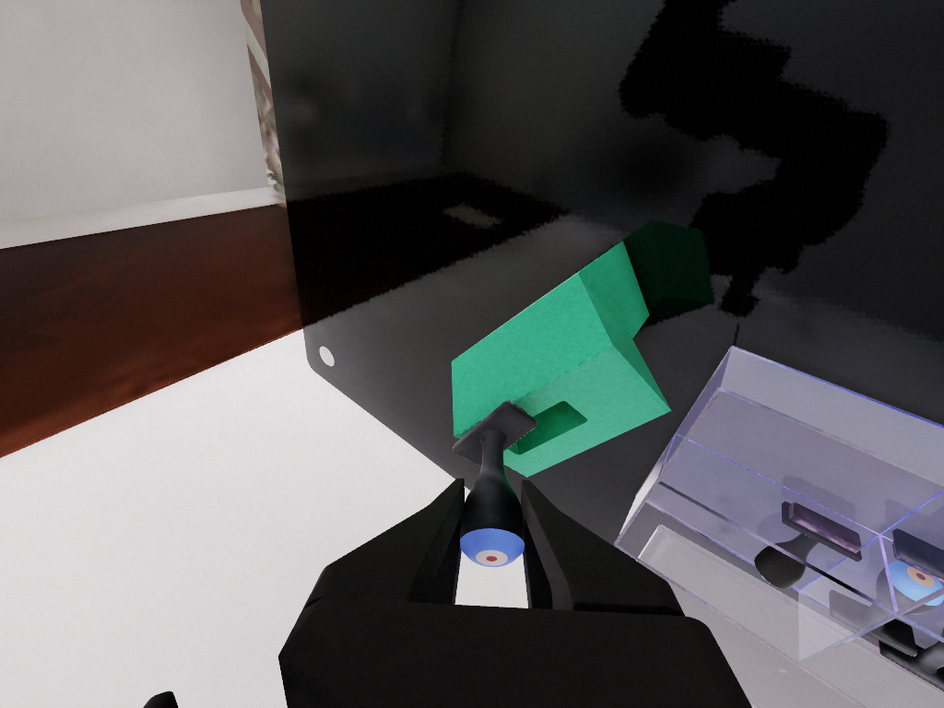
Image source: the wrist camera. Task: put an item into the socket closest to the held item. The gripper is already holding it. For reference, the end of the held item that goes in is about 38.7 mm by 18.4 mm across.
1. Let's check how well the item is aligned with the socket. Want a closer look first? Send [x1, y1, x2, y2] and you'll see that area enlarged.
[330, 350, 620, 640]
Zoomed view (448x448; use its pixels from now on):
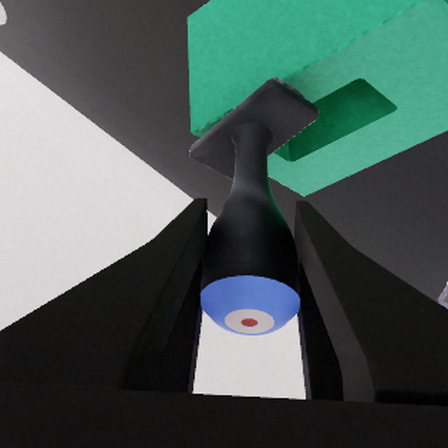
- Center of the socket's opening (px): (323,123)
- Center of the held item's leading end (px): (252,115)
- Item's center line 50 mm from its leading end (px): (249,276)
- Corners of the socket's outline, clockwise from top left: (248,137), (361,76), (399,108), (290,163)
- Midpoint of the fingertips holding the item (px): (250,222)
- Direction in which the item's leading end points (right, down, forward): [0.06, -0.59, 0.80]
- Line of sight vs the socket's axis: 57 degrees
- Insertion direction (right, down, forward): [-0.06, -0.69, 0.72]
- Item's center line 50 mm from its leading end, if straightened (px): (273,289)
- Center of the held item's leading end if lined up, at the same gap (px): (325,133)
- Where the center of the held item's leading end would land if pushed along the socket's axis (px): (250,104)
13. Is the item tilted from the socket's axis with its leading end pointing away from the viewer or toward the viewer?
Away
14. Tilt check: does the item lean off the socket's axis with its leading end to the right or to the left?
Right
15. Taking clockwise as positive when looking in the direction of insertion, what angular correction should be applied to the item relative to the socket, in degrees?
11°
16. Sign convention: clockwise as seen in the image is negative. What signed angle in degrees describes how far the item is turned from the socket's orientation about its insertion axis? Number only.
11
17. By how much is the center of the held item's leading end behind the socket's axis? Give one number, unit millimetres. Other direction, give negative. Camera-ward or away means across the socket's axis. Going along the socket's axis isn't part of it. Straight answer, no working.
-16.1
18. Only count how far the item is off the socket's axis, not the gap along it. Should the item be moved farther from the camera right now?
Yes
